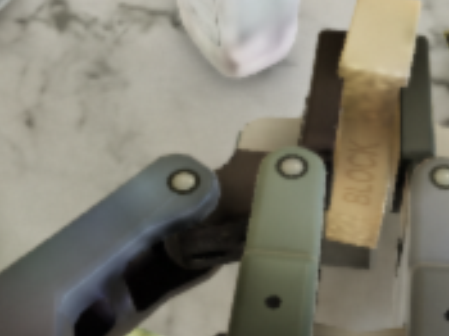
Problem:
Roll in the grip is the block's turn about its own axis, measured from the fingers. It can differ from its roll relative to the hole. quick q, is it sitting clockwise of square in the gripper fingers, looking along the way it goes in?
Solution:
yes
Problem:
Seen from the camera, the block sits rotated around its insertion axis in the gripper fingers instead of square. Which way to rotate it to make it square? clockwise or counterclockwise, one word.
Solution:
counterclockwise
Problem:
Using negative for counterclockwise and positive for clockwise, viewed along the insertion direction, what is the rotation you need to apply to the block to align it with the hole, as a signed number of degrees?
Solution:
-7°
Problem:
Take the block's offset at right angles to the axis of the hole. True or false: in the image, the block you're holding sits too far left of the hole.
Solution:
False
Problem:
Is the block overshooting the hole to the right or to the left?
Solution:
right
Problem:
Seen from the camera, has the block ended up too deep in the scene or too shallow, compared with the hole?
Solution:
Too shallow
